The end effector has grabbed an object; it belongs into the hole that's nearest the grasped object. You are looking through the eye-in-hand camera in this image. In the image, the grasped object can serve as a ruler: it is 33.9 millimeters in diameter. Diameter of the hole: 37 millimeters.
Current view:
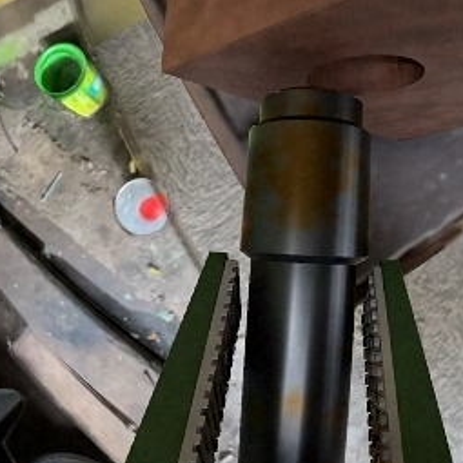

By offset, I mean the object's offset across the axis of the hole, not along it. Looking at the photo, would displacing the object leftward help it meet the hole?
No

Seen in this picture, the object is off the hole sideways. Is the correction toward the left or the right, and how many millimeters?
Toward the right, 16 mm

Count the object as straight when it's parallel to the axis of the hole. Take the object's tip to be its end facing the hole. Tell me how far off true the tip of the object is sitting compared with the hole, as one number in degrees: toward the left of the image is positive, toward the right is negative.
-4.6°

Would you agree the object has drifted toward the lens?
Yes

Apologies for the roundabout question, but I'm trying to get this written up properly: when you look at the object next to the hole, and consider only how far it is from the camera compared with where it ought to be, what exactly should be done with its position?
Move it farther from the camera

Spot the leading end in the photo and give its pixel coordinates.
(312, 98)

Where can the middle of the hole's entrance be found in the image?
(365, 77)

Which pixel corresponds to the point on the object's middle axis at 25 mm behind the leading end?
(308, 185)

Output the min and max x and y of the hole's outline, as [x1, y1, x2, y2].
[306, 54, 424, 95]

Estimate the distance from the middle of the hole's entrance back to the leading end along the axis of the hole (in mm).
9 mm

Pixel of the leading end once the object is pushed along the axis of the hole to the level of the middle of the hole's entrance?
(311, 68)

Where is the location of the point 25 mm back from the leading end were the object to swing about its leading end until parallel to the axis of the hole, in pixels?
(315, 185)

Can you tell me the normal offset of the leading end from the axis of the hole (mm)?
20 mm
